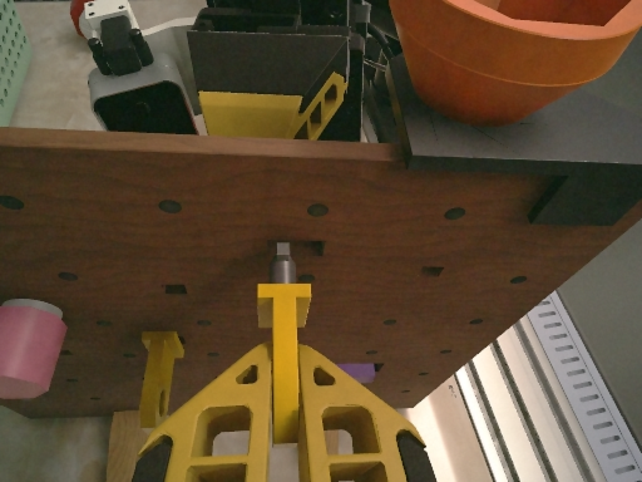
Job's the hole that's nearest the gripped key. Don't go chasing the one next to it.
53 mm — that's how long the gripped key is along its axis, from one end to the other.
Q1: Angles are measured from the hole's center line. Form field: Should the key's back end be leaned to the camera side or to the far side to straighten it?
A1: The back end should be leaned 3° to the camera side.
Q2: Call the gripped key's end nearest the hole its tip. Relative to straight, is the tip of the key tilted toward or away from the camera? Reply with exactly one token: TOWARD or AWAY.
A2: TOWARD
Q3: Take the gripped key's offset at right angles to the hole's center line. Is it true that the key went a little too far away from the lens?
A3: No
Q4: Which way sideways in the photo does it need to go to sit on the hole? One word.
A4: right
